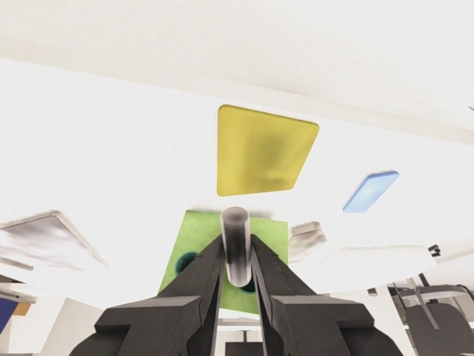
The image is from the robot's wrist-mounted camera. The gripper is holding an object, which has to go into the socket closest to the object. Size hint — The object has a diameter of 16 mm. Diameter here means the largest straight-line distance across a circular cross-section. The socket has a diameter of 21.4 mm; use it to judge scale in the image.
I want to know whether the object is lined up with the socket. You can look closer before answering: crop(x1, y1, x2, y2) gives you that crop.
crop(170, 200, 290, 320)
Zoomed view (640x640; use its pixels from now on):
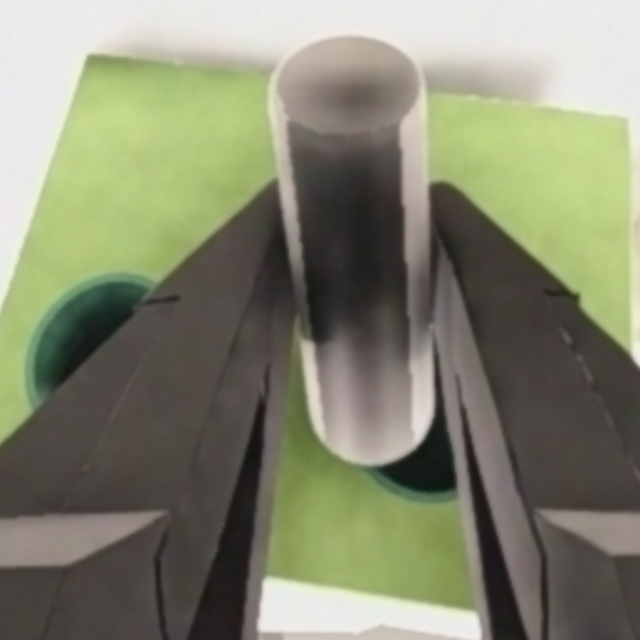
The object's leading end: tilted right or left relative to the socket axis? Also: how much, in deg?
2° right
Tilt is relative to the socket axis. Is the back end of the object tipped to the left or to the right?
left
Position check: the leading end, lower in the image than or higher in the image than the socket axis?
lower
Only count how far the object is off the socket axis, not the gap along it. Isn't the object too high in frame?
No
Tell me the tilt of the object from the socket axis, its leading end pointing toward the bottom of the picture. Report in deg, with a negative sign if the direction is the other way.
19
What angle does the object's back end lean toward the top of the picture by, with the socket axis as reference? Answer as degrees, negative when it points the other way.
19
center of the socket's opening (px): (428, 404)
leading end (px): (372, 410)
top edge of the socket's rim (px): (425, 323)
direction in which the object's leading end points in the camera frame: [0.05, 0.85, 0.53]
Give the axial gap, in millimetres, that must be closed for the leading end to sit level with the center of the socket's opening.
Can't tell exactly when looking along the axis: about 0 to 9 mm. A look from the side would settle it.
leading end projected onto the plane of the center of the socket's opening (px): (373, 420)
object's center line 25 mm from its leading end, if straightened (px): (369, 358)
